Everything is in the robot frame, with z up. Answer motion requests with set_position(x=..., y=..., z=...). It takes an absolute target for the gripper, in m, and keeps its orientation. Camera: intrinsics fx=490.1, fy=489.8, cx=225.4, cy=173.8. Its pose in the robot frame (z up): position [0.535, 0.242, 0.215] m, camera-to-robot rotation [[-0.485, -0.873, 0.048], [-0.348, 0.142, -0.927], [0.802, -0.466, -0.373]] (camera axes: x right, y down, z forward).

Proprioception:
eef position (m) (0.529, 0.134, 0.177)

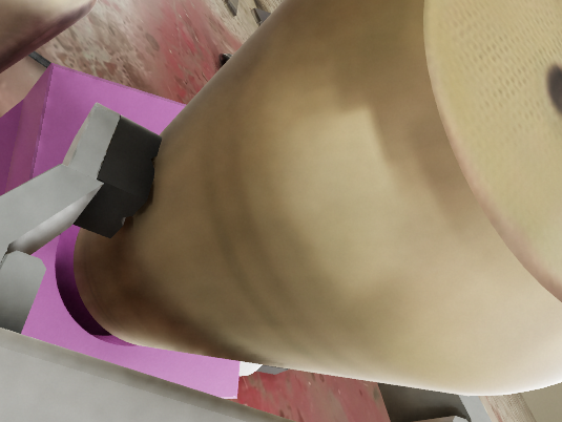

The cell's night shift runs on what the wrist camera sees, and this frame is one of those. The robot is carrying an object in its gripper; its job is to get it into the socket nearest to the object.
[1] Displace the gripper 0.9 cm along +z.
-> set_position(x=0.529, y=0.134, z=0.186)
